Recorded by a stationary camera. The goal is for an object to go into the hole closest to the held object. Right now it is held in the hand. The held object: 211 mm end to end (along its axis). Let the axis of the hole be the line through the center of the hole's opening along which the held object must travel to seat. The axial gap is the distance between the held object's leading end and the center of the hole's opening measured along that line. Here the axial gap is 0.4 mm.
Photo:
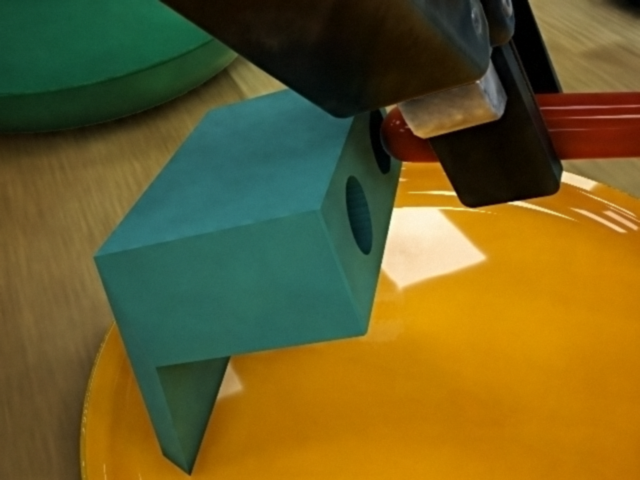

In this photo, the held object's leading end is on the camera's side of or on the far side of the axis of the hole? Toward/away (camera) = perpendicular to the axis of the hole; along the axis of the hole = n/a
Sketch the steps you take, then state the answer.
Leading end at [382, 131], hole at [380, 140]
Gap along the axis ≈ 0.4 mm
Pushed straight in, it lands at [380, 132]
Its miss has a component of 2.3 px away from the camera
Scale that way ≈ 0.96 px/mm
Offset = 2.3 / 0.96 = 2.4 mm
Answer: Far side
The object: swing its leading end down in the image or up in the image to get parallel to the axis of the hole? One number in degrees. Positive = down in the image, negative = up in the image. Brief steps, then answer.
Leading end at [382, 131]
50 mm back along its center line: [613, 124]
If it were straight, that would be at [609, 77]
The difference has a component of 46.4 px down in the image
At about 4.82 px/mm, that's 46.4 / 4.82 = 9.6 mm
Its tail end leans asin(9.6 / 50) = 11° that way, so its leading end points up in the image
Answer: 11
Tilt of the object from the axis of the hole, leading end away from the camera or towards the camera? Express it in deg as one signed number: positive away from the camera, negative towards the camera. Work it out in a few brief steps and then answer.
If it were straight, the object would be seen about 77° from end-on
It's seen about 72° from end-on
Its tail end leans 77 - 72 = 5° towards the camera, so its leading end points away from the camera
Answer: 5
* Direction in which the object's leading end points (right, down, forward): [-0.92, -0.02, 0.38]
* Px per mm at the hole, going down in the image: 4.4
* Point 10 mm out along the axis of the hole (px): [422, 130]
